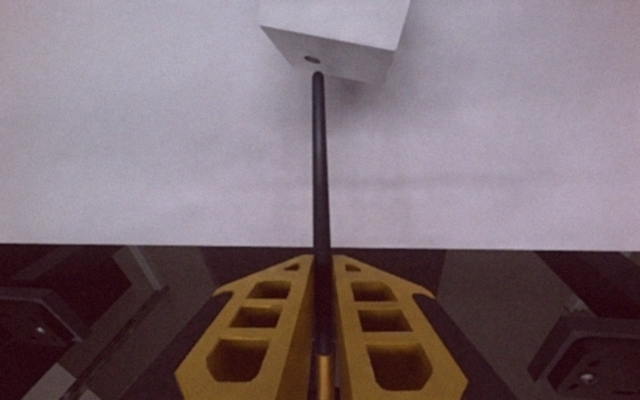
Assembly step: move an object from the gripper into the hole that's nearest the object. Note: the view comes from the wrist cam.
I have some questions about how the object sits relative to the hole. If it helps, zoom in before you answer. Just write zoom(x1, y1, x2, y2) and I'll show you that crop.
zoom(250, 10, 370, 130)
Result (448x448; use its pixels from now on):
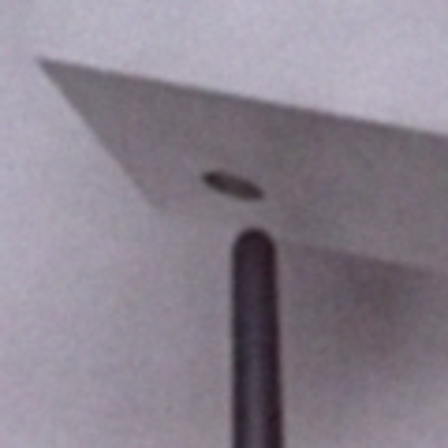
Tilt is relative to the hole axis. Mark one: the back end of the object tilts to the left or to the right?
right
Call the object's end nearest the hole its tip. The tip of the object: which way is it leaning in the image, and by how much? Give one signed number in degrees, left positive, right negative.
14.7°
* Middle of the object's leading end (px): [253, 230]
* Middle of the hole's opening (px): [233, 186]
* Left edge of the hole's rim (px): [201, 177]
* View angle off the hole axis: 73.0°
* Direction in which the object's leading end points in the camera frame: [-0.03, -0.99, -0.11]
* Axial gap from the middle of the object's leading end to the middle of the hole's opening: 3.2 mm
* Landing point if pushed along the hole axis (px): [261, 195]
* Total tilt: 16.7°
